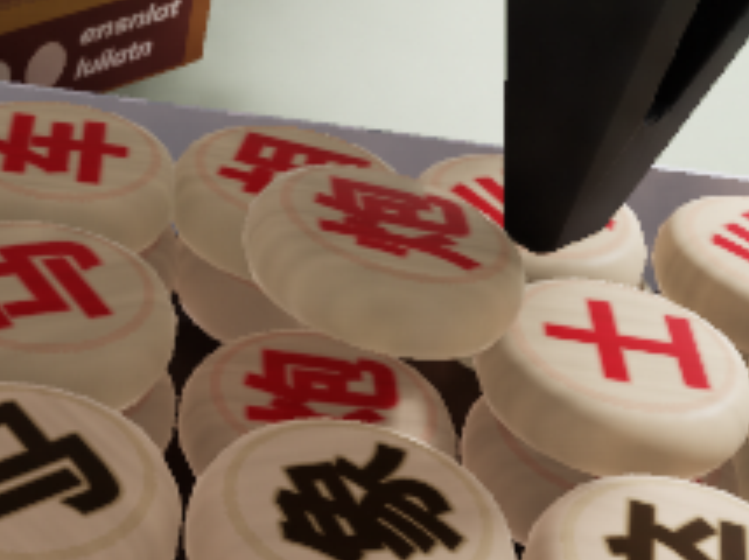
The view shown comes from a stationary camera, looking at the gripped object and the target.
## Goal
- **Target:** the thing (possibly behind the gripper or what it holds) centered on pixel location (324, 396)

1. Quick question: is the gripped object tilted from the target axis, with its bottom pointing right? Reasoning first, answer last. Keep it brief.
Bottom at x=373, y=294
10 mm back along its center line: x=401, y=201
If it were straight, that would be at x=392, y=202
The difference has a component of 8.2 px right
At about 10.93 px/mm, that's 8.2 / 10.93 = 0.8 mm
Its top leans asin(0.8 / 10) = 5° that way, so its bottom points left
Answer: No
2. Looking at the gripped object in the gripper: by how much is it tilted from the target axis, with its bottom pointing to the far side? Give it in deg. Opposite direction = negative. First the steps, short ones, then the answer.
If it were straight, the gripped object would be seen about 59° from end-on
It's seen about 63° from end-on
Its top leans 63 - 59 = 4° to the far side, so its bottom points to the near side
Answer: -4
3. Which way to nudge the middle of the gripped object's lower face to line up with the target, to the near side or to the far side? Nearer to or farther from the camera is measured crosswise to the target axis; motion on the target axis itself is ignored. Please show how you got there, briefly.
Bottom at x=373, y=294, target at x=324, y=396
Gap along the axis ≈ 10.2 mm
Pushed straight on, it lands at x=354, y=384
Its miss has a component of 17.9 px to the far side
Scale that way ≈ 5.95 px/mm
Offset = 17.9 / 5.95 = 3.0 mm
Answer: Near side
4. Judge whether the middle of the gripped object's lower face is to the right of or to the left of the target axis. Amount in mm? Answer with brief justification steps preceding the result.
Bottom at x=373, y=294, target at x=324, y=396
Gap along the axis ≈ 10.2 mm
Pushed straight on, it lands at x=354, y=384
Its miss has a component of 27.2 px right
Scale that way ≈ 10.51 px/mm
Offset = 27.2 / 10.51 = 2.6 mm
Answer: Right, 2.6 mm
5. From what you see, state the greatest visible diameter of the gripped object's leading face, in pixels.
271 px
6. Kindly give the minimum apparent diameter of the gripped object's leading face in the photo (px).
124 px
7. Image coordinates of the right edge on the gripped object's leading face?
x=503, y=332
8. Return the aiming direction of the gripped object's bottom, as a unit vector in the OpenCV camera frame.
[-0.23, 0.91, 0.34]
